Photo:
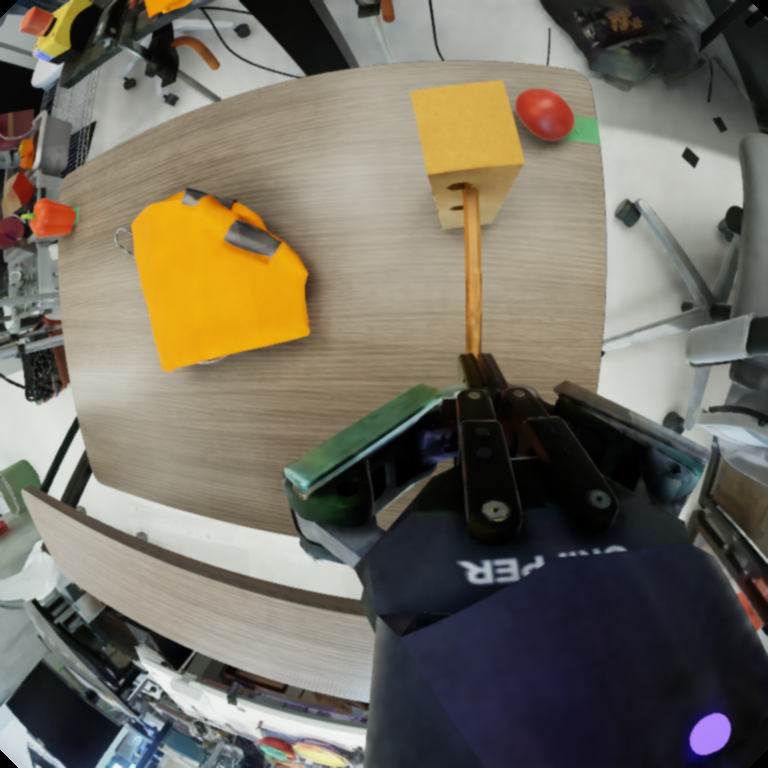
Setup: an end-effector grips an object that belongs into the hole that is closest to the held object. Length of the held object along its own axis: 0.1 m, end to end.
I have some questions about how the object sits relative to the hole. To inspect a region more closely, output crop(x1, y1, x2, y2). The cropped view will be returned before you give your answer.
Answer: crop(420, 170, 520, 270)
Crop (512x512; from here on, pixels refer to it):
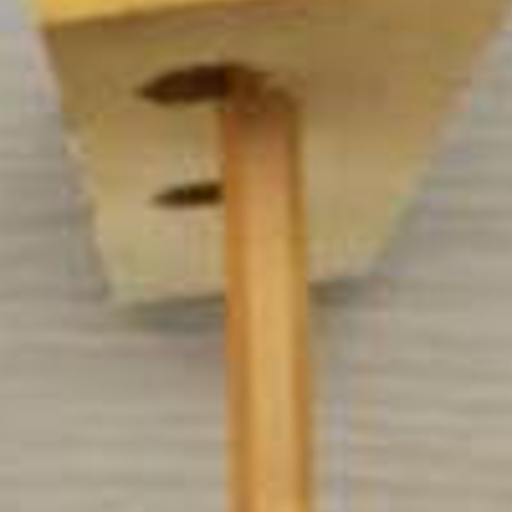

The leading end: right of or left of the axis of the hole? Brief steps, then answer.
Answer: Leading end at [257, 94], hole at [202, 84]
Gap along the axis ≈ 0.5 mm
Pushed straight in, it lands at [256, 89]
Its miss has a component of 52.4 px right
Scale that way ≈ 11.34 px/mm
Offset = 52.4 / 11.34 = 4.6 mm
Answer: Right

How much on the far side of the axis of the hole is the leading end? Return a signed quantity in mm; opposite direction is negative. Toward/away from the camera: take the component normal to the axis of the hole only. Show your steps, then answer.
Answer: Leading end at [257, 94], hole at [202, 84]
Gap along the axis ≈ 0.5 mm
Pushed straight in, it lands at [256, 89]
Its miss has a component of 12.5 px away from the camera
Scale that way ≈ 2.91 px/mm
Offset = 12.5 / 2.91 = 4.3 mm
Answer: 4.3

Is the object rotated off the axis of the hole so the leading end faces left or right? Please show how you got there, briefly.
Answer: Leading end at [257, 94]
30 mm back along its center line: [272, 420]
If it were straight, that would be at [314, 418]
The difference has a component of 42.3 px left
At about 11.27 px/mm, that's 42.3 / 11.27 = 3.8 mm
Its tail end leans asin(3.8 / 30) = 7° that way, so its leading end points right
Answer: Right

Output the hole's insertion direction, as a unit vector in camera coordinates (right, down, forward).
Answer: [-0.16, -0.96, -0.23]

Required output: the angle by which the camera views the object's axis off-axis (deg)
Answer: 76°
